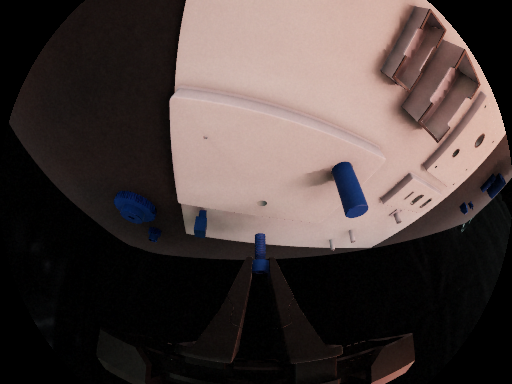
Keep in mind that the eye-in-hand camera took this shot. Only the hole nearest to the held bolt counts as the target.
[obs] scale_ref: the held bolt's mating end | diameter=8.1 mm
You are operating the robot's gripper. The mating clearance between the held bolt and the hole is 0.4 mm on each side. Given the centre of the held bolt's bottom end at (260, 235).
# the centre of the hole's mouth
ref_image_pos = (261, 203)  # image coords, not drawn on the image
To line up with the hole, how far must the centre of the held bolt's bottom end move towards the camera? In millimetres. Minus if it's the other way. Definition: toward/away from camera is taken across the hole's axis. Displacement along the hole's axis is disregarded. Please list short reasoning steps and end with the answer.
Leading end at (260, 235), hole at (261, 203)
Gap along the axis ≈ 32.1 mm
Pushed straight in, it lands at (259, 200)
Its miss has a component of 3.5 px towards the camera
Scale that way ≈ 0.64 px/mm
Offset = 3.5 / 0.64 = 5.5 mm
So: -5.5
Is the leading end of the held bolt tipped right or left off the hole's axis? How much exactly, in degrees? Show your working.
Leading end at (260, 235)
20 mm back along its center line: (260, 260)
If it were straight, that would be at (260, 260)
The difference has a component of 0.1 px left
At about 1.41 px/mm, that's 0.1 / 1.41 = 0.1 mm
Its tail end leans asin(0.1 / 20) = 0° that way
So: 0 degrees
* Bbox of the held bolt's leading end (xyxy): [254, 233, 265, 237]
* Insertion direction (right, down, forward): [0.01, -0.80, 0.60]
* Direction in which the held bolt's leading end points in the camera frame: [0.01, -0.80, 0.60]
